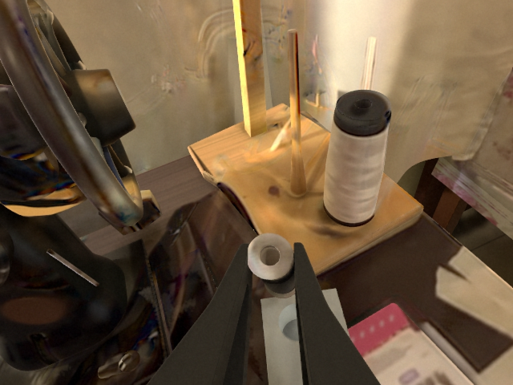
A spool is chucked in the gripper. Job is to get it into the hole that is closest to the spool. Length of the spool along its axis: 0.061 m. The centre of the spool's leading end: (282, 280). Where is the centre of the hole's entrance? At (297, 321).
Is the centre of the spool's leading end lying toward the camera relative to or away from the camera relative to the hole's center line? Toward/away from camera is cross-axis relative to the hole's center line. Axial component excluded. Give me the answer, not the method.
away
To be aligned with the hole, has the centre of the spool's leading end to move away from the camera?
no
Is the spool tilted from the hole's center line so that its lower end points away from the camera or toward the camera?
away
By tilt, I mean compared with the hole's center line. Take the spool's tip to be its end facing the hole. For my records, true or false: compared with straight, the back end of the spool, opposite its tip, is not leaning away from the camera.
True
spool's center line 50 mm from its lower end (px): (271, 262)
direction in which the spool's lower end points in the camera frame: [0.16, 0.40, 0.90]
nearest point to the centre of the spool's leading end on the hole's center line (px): (294, 295)
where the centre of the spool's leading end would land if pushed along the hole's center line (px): (286, 306)
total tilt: 20°
